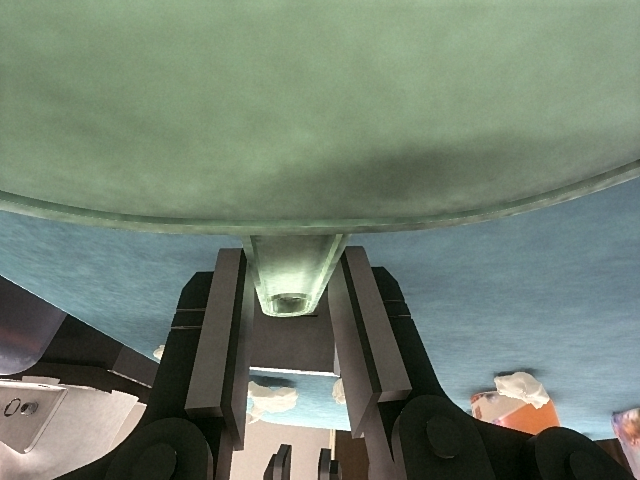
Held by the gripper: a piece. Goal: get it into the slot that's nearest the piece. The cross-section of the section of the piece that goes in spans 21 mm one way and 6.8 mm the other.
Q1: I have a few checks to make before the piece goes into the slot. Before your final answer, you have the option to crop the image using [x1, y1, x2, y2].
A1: [170, 190, 390, 410]
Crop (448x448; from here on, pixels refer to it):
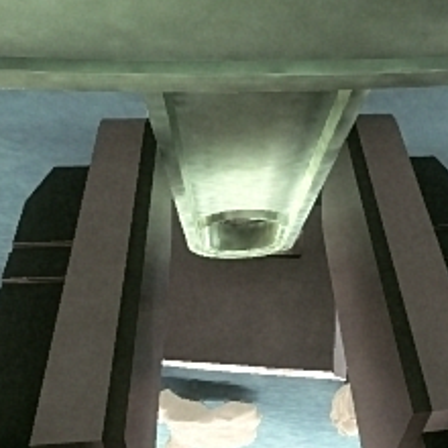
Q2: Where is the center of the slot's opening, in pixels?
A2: [254, 238]
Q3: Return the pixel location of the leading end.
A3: [240, 242]
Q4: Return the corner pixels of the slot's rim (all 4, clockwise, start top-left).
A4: [209, 219], [304, 223], [301, 259], [204, 254]
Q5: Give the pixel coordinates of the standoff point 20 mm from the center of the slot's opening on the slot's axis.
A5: [237, 216]
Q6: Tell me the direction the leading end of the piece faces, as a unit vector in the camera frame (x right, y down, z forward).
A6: [-0.12, 0.43, 0.90]
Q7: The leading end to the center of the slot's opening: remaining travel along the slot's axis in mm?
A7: 13 mm
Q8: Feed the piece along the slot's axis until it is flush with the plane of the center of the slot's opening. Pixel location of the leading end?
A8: [251, 254]
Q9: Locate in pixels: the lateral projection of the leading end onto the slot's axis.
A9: [244, 225]
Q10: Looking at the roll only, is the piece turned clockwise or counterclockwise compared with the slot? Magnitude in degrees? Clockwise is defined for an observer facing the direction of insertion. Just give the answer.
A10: counterclockwise, 8°
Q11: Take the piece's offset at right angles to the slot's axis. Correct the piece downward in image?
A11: No
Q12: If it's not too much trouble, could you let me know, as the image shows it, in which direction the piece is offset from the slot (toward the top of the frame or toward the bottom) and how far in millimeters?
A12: Toward the bottom of the frame, 3 mm
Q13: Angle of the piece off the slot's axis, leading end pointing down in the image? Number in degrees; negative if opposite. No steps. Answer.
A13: 1
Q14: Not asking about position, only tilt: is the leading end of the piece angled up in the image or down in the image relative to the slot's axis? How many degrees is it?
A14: down, 1°
